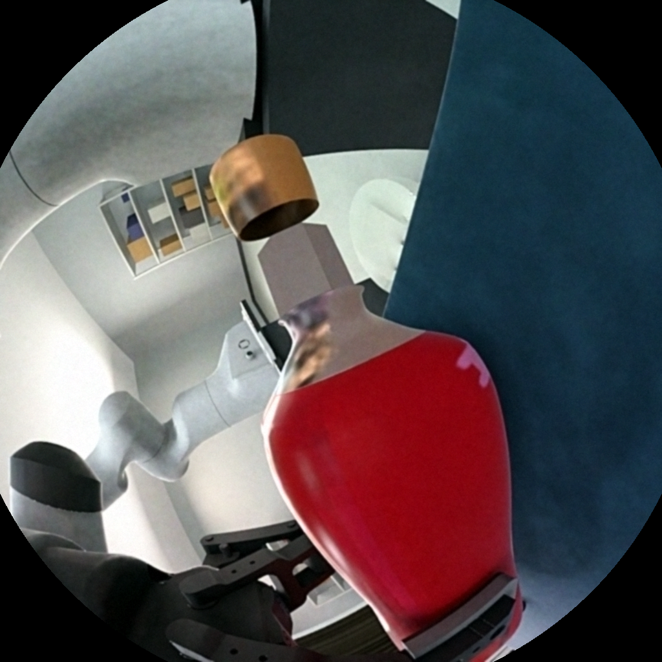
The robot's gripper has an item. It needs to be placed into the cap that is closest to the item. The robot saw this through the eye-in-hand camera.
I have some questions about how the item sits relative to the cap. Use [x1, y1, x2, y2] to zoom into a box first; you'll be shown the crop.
[150, 160, 470, 480]
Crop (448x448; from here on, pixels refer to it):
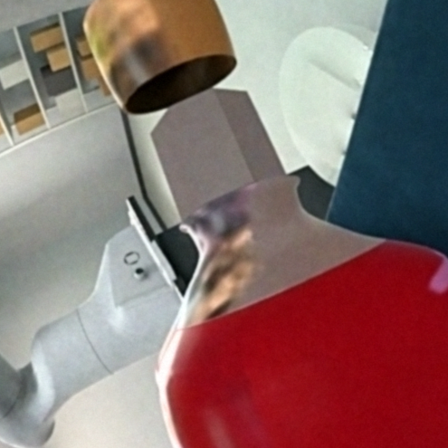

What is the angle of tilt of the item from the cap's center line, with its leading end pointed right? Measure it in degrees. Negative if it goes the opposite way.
1

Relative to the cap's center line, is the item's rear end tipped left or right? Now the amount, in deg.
1° left

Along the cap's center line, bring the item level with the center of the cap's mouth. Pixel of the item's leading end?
[188, 87]

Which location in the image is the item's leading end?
[202, 120]

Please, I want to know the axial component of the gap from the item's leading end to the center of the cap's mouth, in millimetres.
8.6

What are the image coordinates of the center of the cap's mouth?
[180, 86]

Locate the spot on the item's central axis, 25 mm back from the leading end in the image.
[243, 218]

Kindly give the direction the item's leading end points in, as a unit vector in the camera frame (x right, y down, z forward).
[-0.39, -0.92, 0.11]

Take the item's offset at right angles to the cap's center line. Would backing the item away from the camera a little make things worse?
Yes

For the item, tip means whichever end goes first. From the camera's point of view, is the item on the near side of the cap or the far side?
The far side.

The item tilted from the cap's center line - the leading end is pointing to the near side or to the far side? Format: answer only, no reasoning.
Far side

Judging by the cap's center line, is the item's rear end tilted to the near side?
Yes
